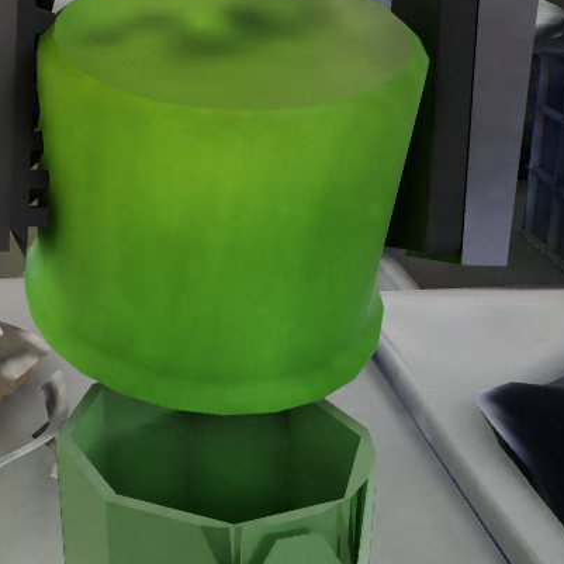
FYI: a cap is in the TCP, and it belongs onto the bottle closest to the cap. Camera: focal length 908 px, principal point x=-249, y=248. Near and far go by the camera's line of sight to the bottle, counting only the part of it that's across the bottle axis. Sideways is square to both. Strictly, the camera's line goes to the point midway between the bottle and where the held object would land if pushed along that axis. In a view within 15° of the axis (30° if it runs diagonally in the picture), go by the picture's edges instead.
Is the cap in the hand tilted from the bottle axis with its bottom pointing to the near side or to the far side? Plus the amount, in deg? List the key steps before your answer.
If it were straight, the cap would be seen about 64° from end-on
It's seen about 49° from end-on
Its top leans 64 - 49 = 15° to the near side, so its bottom points to the far side
Answer: far side, 15°

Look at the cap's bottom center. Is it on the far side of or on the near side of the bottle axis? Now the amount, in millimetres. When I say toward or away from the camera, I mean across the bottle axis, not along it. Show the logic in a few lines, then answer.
Bottom at x=189, y=297, bottle at x=208, y=436
Gap along the axis ≈ 9.2 mm
Pushed straight on, it lands at x=190, y=365
Its miss has a component of 69.5 px to the far side
Scale that way ≈ 4.75 px/mm
Offset = 69.5 / 4.75 = 14.6 mm
Answer: far side, 14.6 mm

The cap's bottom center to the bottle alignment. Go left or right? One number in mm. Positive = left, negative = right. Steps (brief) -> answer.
Bottom at x=189, y=297, bottle at x=208, y=436
Gap along the axis ≈ 9.2 mm
Pushed straight on, it lands at x=190, y=365
Its miss has a component of 15.6 px left
Scale that way ≈ 9.84 px/mm
Offset = 15.6 / 9.84 = 1.6 mm
Answer: -1.6

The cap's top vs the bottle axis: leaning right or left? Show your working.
Bottom at x=189, y=297
30 mm back along its center line: x=238, y=67
If it were straight, that would be at x=183, y=41
The difference has a component of 53.3 px right
At about 11.17 px/mm, that's 53.3 / 11.17 = 4.8 mm
Its top leans asin(4.8 / 30) = 9° that way, so its bottom points left
Answer: right

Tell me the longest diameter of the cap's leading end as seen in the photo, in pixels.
356 px

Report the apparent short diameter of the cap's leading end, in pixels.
209 px

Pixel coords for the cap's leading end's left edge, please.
x=24, y=278

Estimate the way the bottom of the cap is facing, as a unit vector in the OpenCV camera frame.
[0.14, 0.77, 0.62]

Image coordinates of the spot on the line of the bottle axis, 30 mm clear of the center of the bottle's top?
x=203, y=168
